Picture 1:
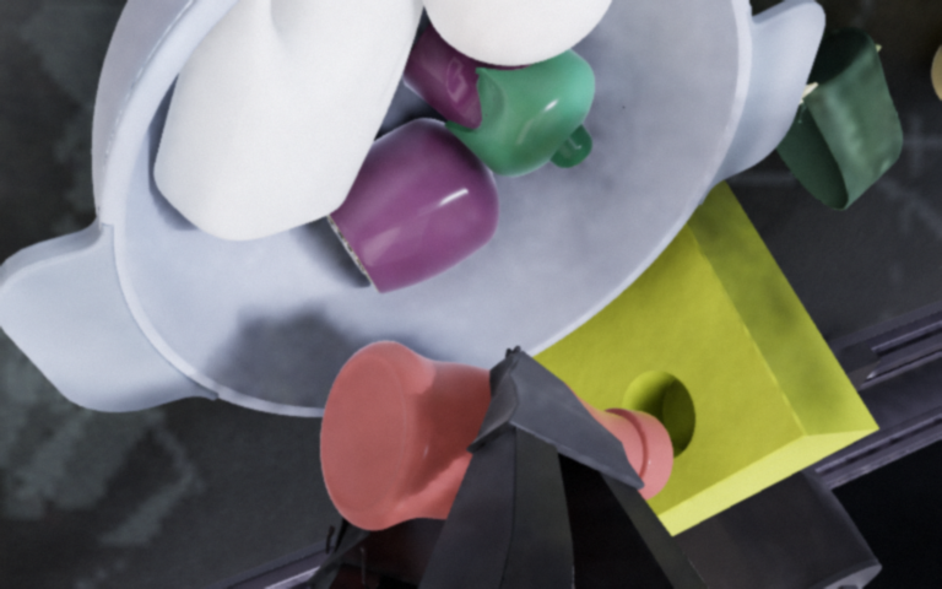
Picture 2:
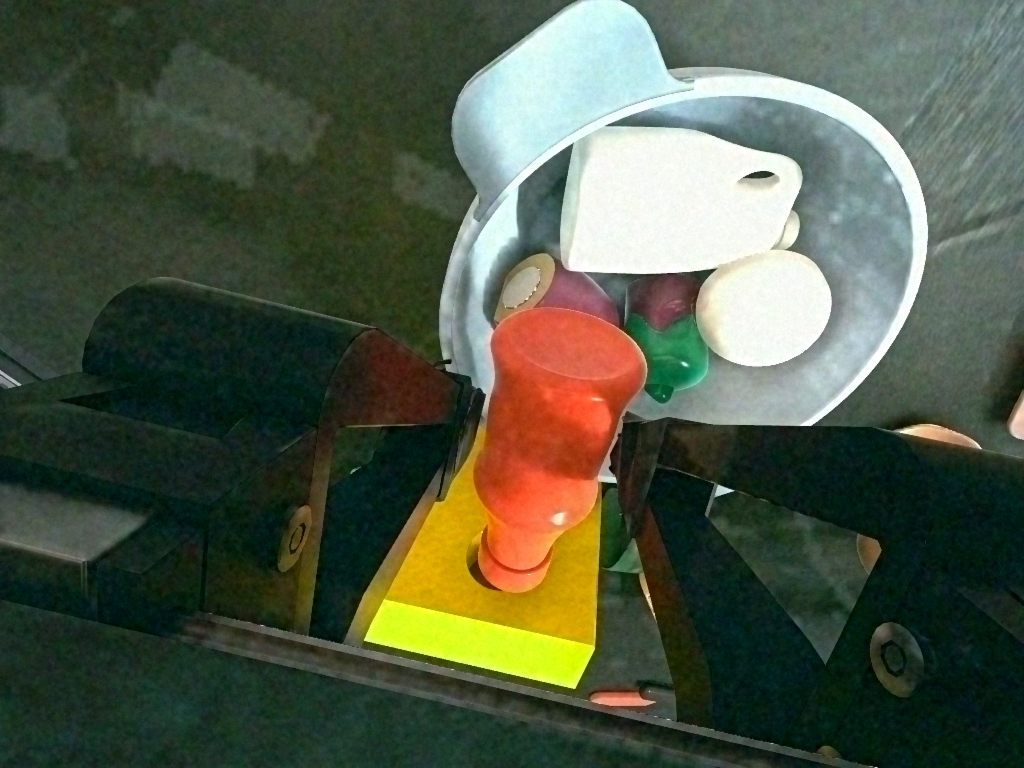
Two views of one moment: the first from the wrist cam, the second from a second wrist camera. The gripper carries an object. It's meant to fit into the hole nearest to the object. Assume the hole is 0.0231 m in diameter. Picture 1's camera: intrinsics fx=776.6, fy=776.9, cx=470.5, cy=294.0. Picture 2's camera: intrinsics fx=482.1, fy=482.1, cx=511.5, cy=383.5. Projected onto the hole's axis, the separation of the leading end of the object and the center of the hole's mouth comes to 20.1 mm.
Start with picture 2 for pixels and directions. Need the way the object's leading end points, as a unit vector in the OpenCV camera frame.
[-0.16, 0.80, 0.58]
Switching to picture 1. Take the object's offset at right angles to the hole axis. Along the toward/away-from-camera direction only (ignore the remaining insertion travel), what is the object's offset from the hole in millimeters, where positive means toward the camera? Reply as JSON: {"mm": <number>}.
{"mm": 8.8}
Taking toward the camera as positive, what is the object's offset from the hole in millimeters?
8.8 mm
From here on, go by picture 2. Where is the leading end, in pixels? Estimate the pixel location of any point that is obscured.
(512, 561)
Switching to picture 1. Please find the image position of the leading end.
(639, 455)
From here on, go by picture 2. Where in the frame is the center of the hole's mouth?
(500, 557)
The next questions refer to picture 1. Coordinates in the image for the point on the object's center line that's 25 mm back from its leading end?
(564, 449)
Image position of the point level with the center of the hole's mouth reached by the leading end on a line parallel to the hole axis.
(690, 450)
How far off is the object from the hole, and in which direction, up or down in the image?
9.3 mm down
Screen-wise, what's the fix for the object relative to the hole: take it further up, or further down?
Take it further up on the screen.
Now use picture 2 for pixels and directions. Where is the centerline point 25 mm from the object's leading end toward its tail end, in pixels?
(527, 505)
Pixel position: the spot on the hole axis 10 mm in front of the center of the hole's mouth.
(502, 541)
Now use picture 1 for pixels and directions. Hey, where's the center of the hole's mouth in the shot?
(656, 415)
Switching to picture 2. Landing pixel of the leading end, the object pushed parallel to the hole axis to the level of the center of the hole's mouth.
(507, 594)
